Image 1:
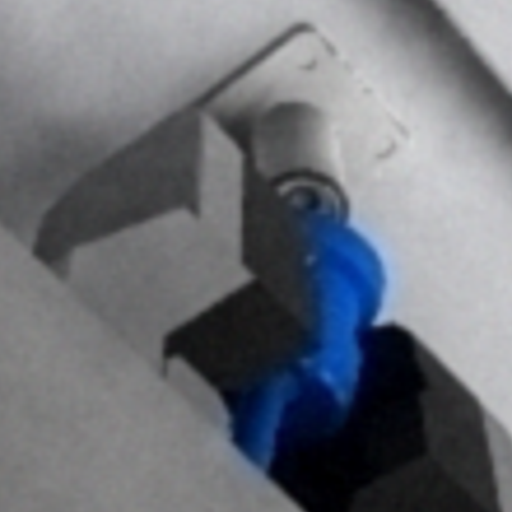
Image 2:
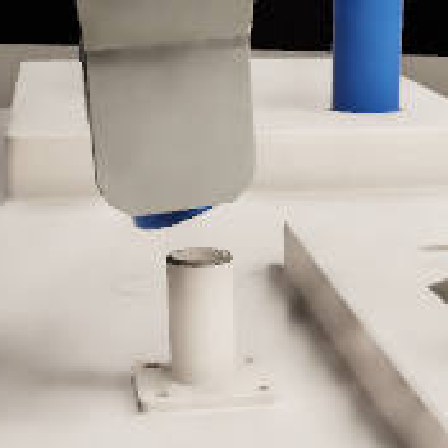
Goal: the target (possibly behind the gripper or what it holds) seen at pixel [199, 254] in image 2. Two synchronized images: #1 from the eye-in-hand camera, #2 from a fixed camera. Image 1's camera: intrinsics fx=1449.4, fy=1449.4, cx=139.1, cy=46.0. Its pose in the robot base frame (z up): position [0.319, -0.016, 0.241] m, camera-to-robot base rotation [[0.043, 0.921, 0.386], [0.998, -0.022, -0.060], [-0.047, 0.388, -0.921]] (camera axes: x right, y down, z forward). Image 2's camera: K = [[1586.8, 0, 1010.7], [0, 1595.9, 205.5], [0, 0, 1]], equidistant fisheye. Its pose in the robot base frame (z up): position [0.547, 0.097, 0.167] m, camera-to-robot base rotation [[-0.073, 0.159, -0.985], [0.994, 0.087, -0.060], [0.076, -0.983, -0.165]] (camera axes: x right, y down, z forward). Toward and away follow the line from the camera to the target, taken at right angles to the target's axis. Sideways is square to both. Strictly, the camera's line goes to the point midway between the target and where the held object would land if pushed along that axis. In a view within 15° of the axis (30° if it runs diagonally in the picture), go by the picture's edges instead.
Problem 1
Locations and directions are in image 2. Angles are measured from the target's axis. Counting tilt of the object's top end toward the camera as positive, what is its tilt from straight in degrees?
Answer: 5°
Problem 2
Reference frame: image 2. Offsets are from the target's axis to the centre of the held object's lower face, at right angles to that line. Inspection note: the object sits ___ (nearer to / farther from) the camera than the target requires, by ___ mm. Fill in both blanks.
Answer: Nearer to, 1.1 mm
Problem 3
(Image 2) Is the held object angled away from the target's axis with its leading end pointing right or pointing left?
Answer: right
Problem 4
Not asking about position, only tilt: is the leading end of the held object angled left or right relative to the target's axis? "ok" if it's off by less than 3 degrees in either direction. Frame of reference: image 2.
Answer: right
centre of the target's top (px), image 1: [303, 213]
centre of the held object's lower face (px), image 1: [303, 264]
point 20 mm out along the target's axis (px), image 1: [317, 339]
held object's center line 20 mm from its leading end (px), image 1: [248, 450]
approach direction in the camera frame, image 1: [0.05, -0.39, 0.92]
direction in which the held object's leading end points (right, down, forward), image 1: [0.30, -0.61, 0.74]
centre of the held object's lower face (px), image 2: [189, 203]
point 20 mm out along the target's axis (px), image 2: [198, 87]
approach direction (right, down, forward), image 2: [-0.08, 0.98, 0.16]
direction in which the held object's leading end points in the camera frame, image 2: [0.21, 0.89, 0.40]
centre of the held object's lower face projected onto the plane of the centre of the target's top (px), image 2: [190, 256]
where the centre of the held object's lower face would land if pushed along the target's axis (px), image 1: [299, 227]
